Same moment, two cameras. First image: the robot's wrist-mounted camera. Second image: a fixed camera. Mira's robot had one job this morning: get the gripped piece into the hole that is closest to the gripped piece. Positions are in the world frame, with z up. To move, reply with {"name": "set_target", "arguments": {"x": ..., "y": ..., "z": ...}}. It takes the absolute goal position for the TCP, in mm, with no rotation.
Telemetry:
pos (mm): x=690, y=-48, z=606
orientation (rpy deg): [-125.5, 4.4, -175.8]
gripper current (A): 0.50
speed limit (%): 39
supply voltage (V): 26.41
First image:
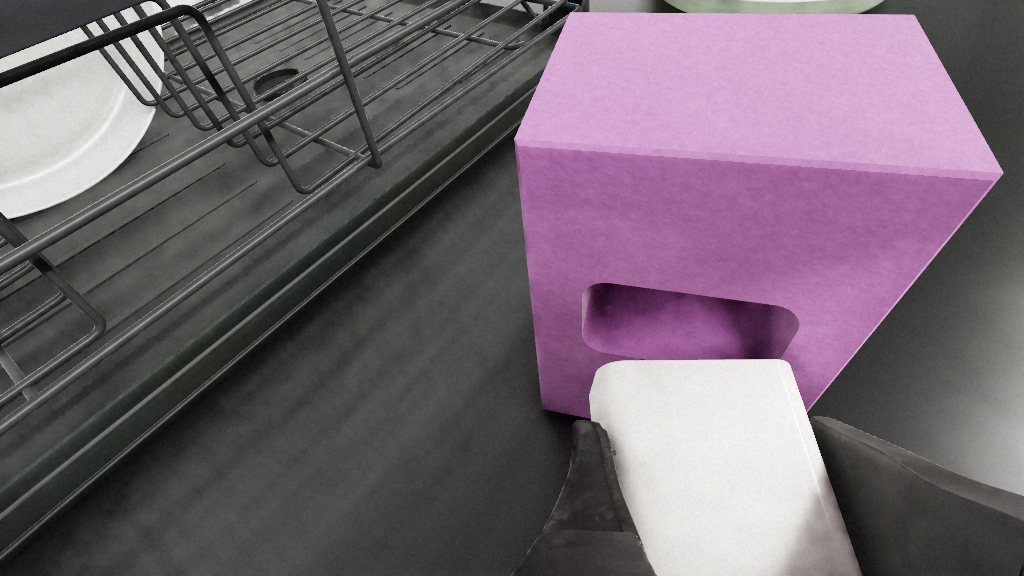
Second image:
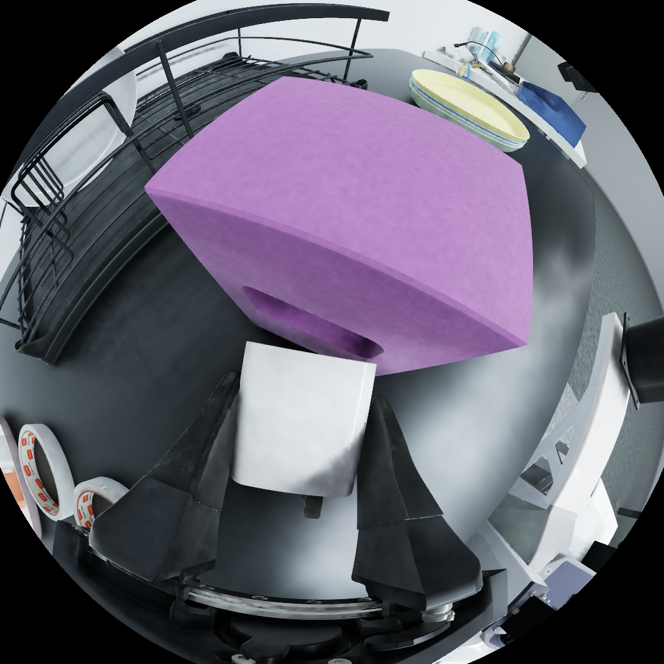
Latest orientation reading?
[-125.5, 4.4, -175.8]
